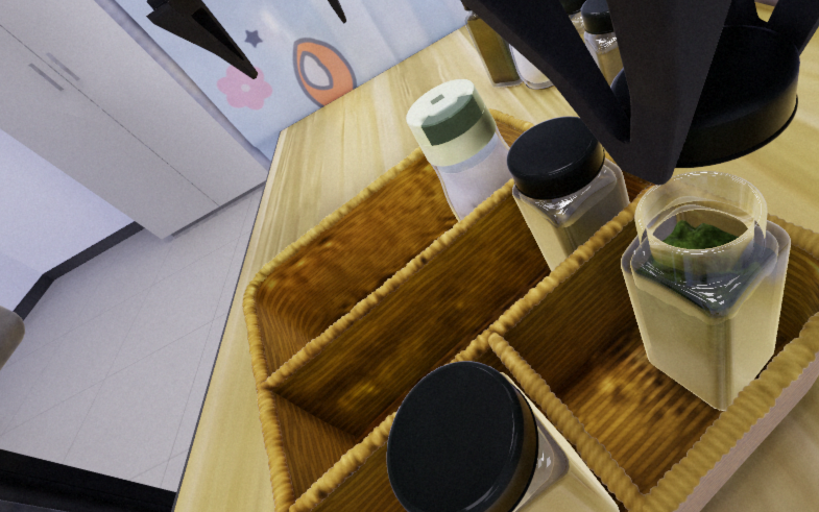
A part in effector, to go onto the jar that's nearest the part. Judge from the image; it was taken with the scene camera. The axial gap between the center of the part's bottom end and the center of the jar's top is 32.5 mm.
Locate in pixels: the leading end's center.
[697, 114]
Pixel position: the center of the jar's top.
[695, 208]
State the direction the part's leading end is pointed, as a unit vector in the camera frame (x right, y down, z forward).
[0.40, 0.64, 0.65]
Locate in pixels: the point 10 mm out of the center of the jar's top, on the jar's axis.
[693, 186]
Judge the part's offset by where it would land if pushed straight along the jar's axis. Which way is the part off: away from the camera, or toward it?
away
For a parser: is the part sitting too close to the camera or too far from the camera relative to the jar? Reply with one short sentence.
It is too far from the camera.
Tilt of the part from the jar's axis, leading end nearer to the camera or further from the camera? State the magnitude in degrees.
0°
